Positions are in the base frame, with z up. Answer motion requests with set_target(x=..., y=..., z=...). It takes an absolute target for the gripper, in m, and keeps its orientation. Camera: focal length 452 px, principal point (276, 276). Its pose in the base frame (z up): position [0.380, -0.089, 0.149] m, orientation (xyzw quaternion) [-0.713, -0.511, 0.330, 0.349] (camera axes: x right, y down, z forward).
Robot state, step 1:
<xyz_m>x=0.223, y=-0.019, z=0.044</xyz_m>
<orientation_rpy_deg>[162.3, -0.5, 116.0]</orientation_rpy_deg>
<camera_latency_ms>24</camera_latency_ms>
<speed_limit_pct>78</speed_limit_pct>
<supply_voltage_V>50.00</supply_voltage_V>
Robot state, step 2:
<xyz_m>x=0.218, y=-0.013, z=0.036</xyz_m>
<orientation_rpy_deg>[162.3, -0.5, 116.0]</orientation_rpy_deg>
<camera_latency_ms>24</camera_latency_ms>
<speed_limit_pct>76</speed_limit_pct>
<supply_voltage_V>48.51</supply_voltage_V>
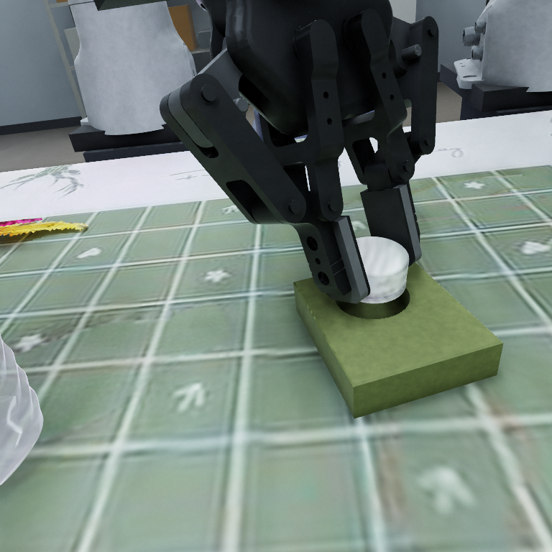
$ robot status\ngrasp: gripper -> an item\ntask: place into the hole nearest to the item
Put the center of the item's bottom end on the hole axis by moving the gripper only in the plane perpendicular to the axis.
set_target(x=0.218, y=-0.013, z=0.036)

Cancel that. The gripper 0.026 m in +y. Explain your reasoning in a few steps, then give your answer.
Now at x=0.218, y=-0.013, z=0.036
Move by x=0.000, y=0.026, z=0.000
x: 0.218 + 0.000 = 0.218
y: -0.013 + 0.026 = 0.013
z: 0.036 + 0.000 = 0.036
Final answer: set_target(x=0.218, y=0.013, z=0.036)

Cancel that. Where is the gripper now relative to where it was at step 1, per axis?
x=-0.005, y=0.006, z=-0.008
